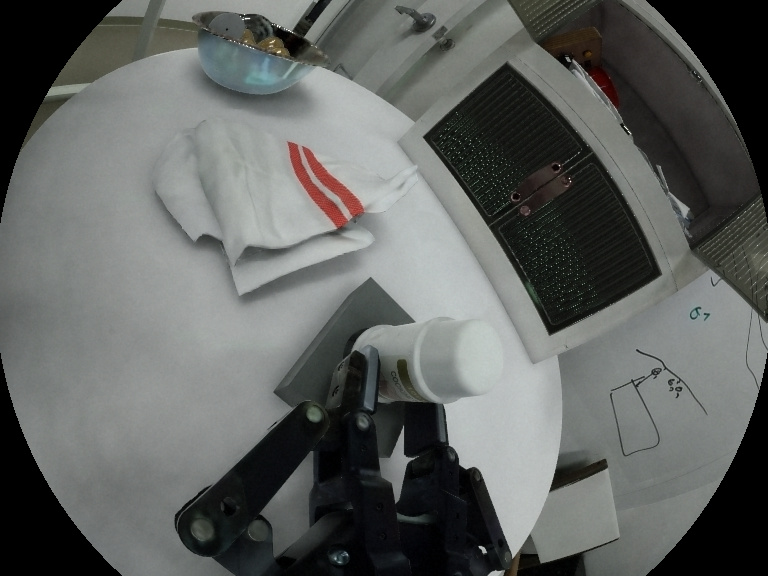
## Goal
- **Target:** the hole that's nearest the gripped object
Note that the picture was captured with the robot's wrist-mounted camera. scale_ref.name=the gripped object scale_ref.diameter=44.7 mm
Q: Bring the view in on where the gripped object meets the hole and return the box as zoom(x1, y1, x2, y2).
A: zoom(260, 240, 530, 510)
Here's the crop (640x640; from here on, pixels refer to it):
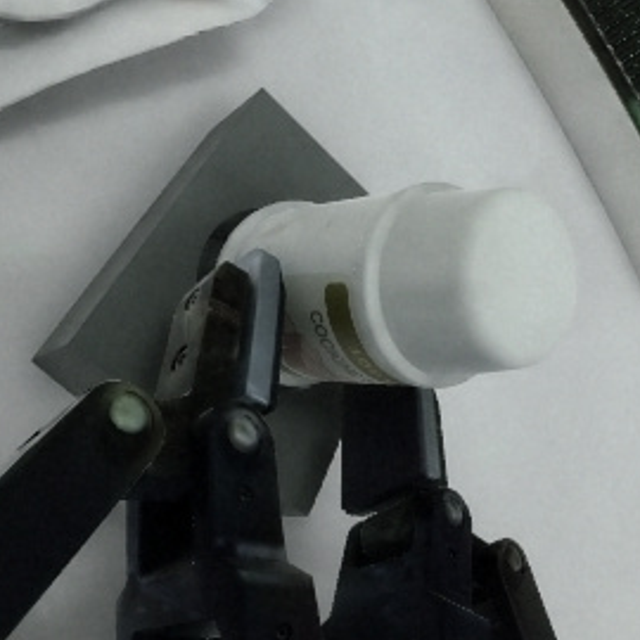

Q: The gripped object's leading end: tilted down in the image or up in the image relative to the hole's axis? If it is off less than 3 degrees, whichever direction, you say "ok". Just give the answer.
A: up

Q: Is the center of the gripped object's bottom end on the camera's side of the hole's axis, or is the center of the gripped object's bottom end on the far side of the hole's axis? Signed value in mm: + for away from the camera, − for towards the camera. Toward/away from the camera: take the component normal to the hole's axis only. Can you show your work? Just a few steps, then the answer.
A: Leading end at (295, 293), hole at (280, 297)
Gap along the axis ≈ 9.9 mm
Pushed straight in, it lands at (270, 303)
Its miss has a component of 10.8 px towards the camera
Scale that way ≈ 3.02 px/mm
Offset = 10.8 / 3.02 = 3.6 mm
=> -3.6

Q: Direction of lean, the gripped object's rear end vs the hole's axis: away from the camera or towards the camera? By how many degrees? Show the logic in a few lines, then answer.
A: If it were straight, the gripped object would be seen about 42° from end-on
It's seen about 32° from end-on
Its rear end leans 42 - 32 = 10° towards the camera, so its leading end points away from the camera
=> 10 degrees towards

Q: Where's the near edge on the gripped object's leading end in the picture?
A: (214, 321)

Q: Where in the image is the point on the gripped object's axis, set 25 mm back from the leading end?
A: (359, 289)

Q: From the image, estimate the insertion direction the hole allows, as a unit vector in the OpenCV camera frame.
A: [-0.61, 0.45, 0.65]

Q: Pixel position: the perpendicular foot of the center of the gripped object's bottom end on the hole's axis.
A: (304, 287)

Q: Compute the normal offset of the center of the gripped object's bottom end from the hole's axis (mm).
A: 3.6
